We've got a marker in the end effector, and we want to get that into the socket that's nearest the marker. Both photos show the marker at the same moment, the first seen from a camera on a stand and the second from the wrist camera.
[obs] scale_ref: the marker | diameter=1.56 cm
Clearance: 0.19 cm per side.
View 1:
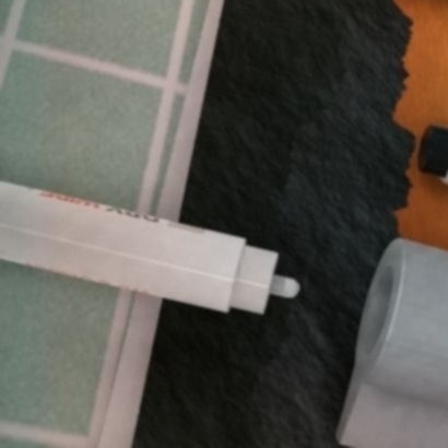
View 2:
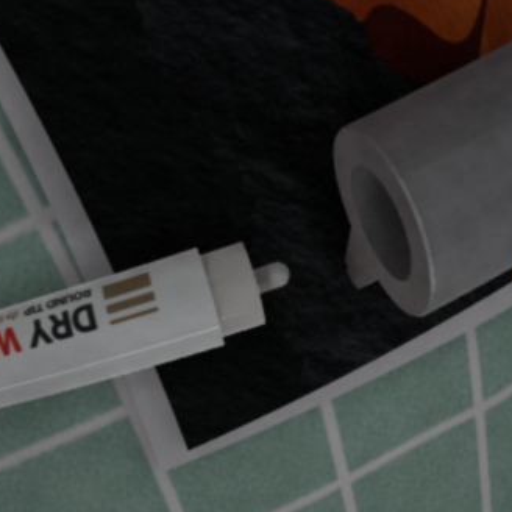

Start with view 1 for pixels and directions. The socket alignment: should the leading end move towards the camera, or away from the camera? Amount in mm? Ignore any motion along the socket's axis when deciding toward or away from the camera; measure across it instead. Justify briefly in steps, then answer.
View 1: leading end at (298, 290), socket at (378, 309)
View 2: leading end at (288, 270), socket at (380, 223)
Let g be the gap along the axis, d the offset away from view 1's camera, and s the offset downward in view 1
s ≈ 0.3 mm
In view 1 it looks 17.1 mm out along the axis: 0.98 g + 0.2 d = 17.1
In view 2 it looks 0.3 mm across the axis (down is positive): -0.87 d + 0.5 s = 0.3
Solving: g = 17.5 mm, d = -0.2 mm
Answer: Away, 0.2 mm

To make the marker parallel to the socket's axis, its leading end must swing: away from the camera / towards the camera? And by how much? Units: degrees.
Away, 9 degrees

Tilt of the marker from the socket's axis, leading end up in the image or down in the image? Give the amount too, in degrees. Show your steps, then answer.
Leading end at (298, 290)
50 mm back along its center line: (62, 234)
If it were straight, that would be at (59, 227)
The difference has a component of 5.9 px down in the image
At about 4.93 px/mm, that's 5.9 / 4.93 = 1.2 mm
Its back end leans asin(1.2 / 50) = 1° that way, so its leading end points up in the image
Answer: Up, 1 degree
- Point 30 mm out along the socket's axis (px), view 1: (240, 273)
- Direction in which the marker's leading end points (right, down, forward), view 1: [0.97, 0.23, 0.06]
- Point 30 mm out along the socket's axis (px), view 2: (217, 301)
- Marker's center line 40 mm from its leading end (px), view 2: (52, 343)
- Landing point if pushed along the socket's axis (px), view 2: (381, 225)
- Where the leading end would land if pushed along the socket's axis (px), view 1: (378, 310)

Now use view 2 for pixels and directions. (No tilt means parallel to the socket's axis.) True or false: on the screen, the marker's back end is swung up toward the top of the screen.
True

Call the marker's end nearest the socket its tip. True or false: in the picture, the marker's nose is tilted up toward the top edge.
False
